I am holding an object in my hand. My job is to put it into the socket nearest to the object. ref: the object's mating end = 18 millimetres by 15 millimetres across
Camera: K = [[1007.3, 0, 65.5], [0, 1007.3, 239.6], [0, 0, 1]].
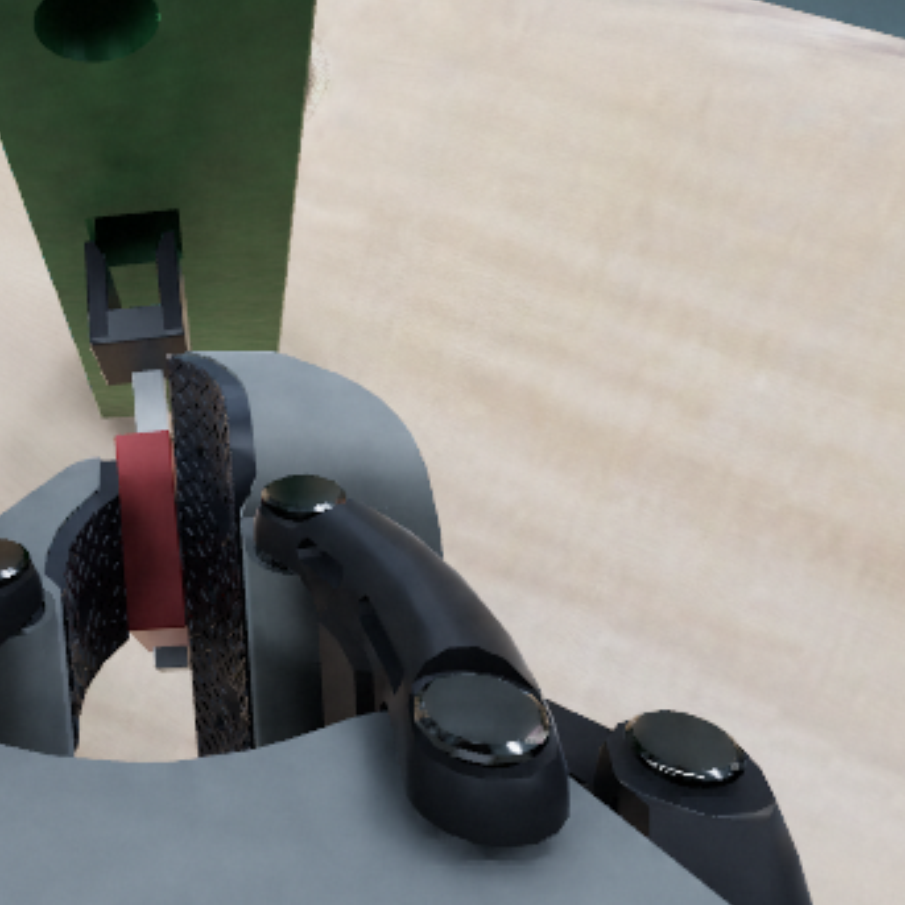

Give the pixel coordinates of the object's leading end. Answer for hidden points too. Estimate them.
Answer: (135, 260)
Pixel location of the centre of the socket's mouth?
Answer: (135, 239)
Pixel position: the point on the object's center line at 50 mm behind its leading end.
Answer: (160, 556)
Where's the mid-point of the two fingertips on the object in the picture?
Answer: (150, 492)
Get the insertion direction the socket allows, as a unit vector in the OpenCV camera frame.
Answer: [-0.03, -0.88, 0.48]
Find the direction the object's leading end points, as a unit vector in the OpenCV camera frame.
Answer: [-0.04, -0.87, 0.49]
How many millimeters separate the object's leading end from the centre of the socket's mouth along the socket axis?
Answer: 6 mm
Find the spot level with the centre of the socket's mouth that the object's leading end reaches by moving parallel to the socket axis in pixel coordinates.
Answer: (133, 230)
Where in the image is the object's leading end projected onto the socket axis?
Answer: (138, 269)
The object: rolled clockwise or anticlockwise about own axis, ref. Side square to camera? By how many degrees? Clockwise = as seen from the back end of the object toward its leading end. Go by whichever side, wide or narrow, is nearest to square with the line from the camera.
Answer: anticlockwise, 5°
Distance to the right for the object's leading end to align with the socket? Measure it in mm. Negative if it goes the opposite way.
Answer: 0
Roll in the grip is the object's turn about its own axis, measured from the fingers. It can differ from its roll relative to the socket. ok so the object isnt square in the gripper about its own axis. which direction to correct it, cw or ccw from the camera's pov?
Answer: cw
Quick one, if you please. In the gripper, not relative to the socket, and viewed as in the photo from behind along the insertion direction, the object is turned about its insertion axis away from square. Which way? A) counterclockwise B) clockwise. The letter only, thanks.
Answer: A
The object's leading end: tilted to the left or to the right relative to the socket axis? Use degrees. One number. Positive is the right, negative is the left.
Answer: 0
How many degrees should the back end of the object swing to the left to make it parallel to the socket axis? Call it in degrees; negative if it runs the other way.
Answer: 0
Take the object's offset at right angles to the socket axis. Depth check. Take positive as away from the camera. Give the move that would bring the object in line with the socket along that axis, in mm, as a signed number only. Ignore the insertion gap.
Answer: +4
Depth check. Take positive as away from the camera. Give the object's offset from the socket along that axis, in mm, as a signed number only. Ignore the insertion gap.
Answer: -4
